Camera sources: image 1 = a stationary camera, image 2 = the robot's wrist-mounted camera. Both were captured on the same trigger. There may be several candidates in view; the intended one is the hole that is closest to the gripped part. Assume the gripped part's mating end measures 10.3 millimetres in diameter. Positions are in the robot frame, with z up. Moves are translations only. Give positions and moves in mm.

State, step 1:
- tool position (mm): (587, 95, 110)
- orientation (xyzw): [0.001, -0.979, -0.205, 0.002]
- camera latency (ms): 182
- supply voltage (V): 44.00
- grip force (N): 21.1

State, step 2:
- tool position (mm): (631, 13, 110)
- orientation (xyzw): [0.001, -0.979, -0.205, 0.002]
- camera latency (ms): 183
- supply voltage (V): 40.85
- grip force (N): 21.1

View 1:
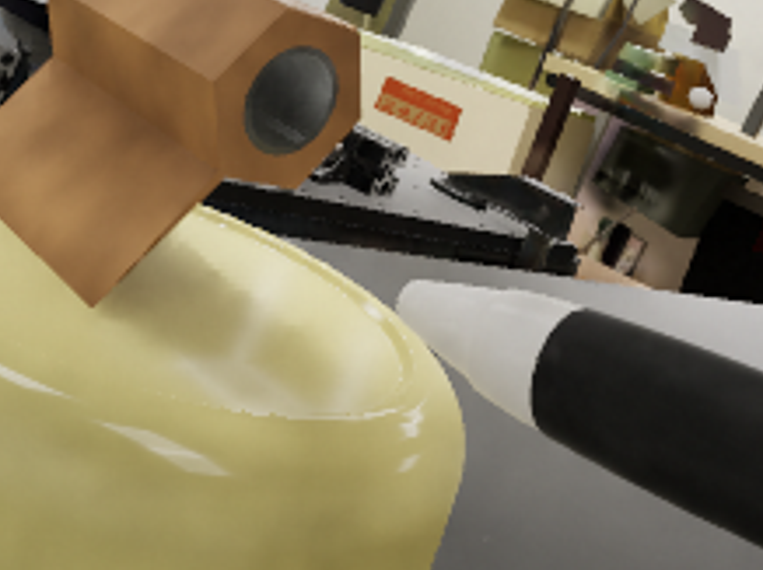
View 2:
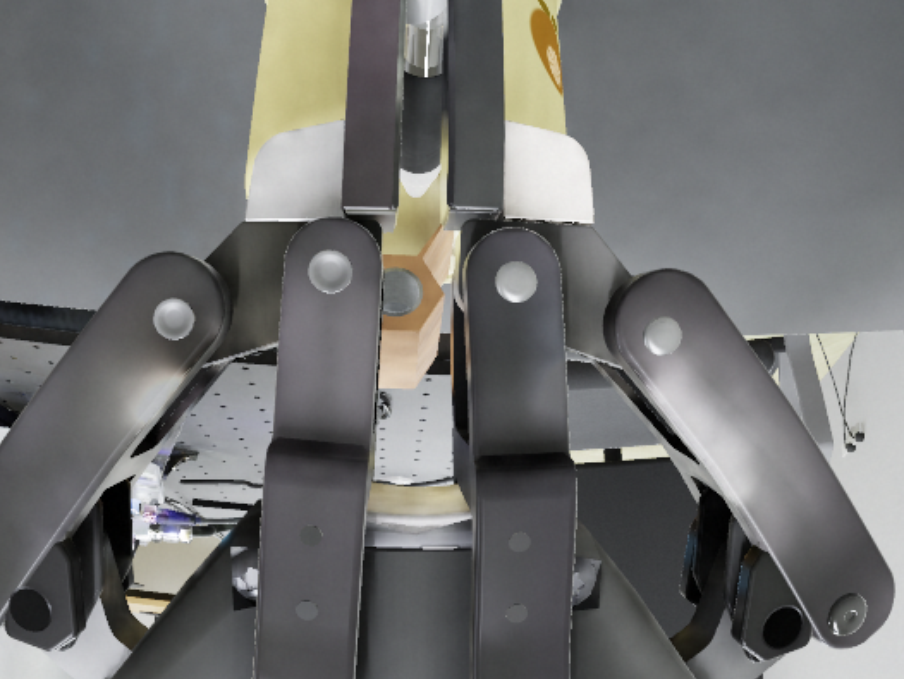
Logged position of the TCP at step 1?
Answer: (587, 95, 110)

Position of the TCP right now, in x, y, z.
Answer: (631, 13, 110)
